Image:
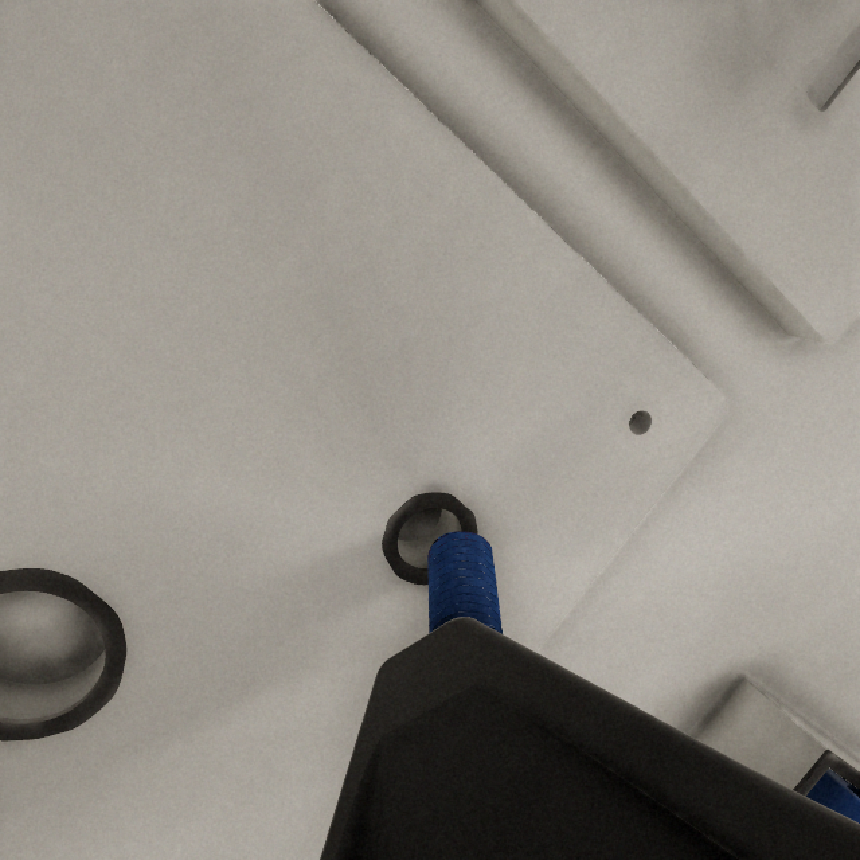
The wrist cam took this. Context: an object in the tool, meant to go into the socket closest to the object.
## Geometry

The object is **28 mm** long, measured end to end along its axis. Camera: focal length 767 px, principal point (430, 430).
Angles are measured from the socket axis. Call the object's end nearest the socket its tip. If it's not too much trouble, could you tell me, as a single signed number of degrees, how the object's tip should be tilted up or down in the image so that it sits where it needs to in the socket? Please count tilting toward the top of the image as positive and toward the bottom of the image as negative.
-16°

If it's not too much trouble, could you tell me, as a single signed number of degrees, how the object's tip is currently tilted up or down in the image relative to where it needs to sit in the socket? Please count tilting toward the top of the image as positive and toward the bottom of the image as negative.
+16°

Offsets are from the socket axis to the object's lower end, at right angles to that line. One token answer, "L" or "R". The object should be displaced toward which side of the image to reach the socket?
L

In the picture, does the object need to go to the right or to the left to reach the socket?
It needs to go to the left.

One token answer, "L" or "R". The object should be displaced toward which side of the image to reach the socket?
L

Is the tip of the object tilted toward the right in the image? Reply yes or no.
yes

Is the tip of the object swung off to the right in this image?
Yes.

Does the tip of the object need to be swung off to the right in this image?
No.
